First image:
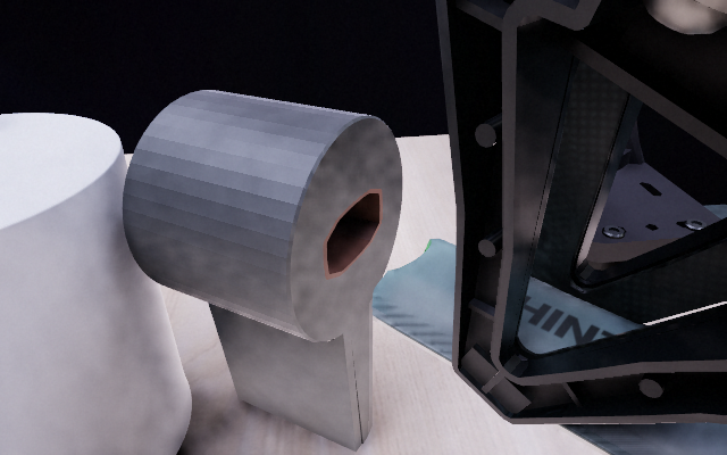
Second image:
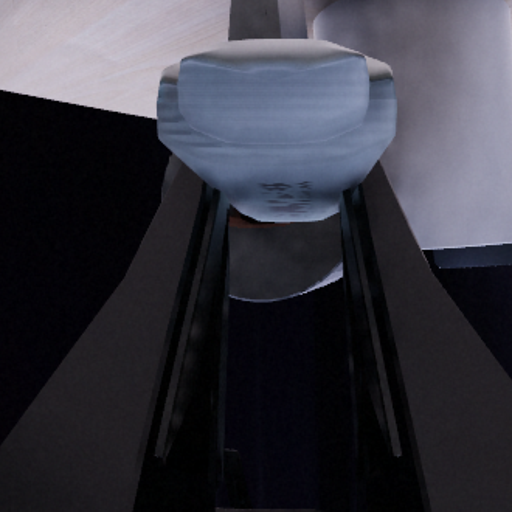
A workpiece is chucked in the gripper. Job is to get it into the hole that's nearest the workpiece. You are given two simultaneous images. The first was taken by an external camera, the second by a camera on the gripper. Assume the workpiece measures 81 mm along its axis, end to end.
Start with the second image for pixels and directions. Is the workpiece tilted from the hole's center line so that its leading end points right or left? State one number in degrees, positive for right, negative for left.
-12
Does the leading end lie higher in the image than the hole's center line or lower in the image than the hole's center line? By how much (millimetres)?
lower, 1 mm
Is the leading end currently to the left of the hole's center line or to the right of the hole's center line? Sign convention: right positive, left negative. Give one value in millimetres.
13
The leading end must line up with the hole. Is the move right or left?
left
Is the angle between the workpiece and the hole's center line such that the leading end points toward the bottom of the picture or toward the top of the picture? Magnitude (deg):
down, 2°
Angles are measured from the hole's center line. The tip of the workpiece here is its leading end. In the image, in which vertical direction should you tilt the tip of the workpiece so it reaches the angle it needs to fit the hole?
Up
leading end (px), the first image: (408, 277)
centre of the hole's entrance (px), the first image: (355, 231)
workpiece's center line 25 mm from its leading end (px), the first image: (517, 331)
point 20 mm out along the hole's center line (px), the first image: (431, 252)
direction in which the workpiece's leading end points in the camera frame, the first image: [-0.76, -0.35, 0.54]
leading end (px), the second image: (290, 193)
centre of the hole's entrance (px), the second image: (257, 195)
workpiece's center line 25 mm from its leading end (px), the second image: (287, 175)
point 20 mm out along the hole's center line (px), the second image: (233, 188)
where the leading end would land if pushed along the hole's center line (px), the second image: (307, 200)
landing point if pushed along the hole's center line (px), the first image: (326, 253)
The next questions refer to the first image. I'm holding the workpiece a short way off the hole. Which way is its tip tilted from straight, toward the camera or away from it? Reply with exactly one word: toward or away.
away
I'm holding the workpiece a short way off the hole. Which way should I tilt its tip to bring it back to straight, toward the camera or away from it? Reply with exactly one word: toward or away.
toward
